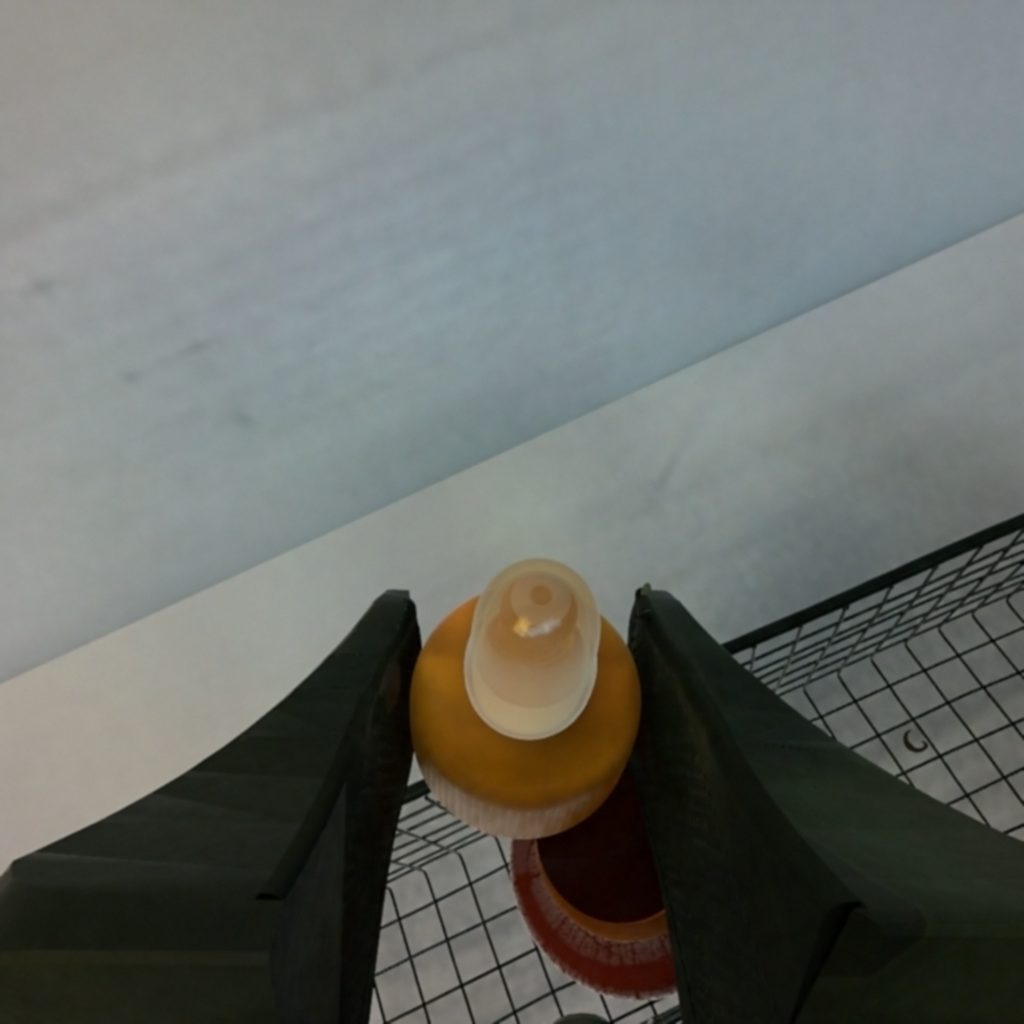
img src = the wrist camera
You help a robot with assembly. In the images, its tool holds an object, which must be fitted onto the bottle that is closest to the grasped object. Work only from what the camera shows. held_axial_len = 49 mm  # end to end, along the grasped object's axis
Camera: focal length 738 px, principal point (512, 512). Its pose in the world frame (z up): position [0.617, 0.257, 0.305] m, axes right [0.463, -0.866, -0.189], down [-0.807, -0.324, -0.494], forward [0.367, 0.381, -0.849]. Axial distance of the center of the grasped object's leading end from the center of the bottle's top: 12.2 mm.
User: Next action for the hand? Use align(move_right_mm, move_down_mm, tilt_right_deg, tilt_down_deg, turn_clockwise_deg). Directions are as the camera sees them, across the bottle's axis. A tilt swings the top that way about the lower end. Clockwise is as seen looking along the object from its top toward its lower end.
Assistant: align(12.3, 14.0, -12, 1, 0)
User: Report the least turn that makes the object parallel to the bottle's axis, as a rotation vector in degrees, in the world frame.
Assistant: [-10, -7, 0]
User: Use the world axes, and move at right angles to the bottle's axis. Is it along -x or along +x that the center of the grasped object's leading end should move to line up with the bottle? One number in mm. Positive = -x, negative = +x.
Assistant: 7
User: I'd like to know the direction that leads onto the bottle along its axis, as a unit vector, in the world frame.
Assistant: [0.00, 0.00, -1.00]
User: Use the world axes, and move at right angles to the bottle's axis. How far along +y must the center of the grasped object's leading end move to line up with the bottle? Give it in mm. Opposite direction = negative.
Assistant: -17
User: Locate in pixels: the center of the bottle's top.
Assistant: (615, 831)
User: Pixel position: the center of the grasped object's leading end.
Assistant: (521, 722)
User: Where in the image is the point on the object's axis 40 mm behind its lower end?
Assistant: (531, 614)
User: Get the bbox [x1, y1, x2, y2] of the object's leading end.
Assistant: [412, 621, 628, 839]
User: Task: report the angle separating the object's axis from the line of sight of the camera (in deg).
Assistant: 15.8°
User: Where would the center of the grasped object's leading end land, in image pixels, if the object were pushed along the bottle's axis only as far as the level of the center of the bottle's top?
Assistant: (534, 741)
